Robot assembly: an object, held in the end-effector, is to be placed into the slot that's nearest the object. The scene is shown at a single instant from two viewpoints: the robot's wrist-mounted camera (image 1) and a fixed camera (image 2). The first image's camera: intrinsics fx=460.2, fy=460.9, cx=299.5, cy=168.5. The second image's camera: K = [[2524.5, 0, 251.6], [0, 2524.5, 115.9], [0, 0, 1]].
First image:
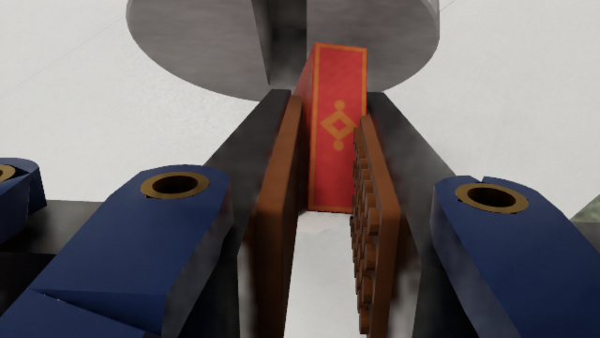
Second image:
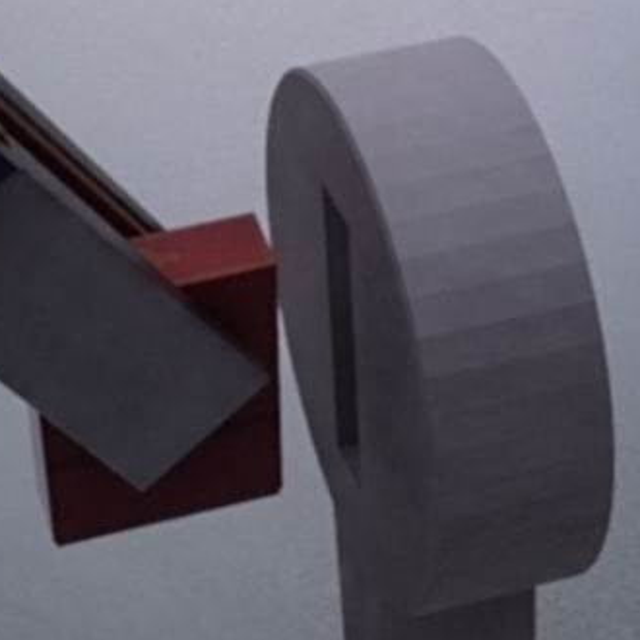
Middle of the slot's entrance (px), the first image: (284, 50)
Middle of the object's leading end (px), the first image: (318, 87)
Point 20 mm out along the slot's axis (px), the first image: (279, 125)
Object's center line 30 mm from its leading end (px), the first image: (312, 216)
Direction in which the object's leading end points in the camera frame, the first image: [0.05, -0.97, 0.22]
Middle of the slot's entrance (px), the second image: (342, 340)
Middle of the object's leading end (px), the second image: (269, 357)
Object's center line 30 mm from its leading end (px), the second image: (46, 408)
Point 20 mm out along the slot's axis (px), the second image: (200, 371)
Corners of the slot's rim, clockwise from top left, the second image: (321, 181), (348, 225), (362, 494), (337, 446)
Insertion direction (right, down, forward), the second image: [0.96, -0.19, 0.21]
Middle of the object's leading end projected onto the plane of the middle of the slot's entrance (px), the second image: (360, 337)
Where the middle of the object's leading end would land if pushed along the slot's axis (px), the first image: (320, 38)

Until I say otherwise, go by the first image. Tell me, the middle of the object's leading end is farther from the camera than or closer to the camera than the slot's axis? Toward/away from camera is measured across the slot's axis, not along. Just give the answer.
Closer

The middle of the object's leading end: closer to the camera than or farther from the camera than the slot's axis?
Closer

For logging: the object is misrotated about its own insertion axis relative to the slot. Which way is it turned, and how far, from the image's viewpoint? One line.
clockwise 10 degrees

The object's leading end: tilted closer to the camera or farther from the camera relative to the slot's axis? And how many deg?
Closer, 1°
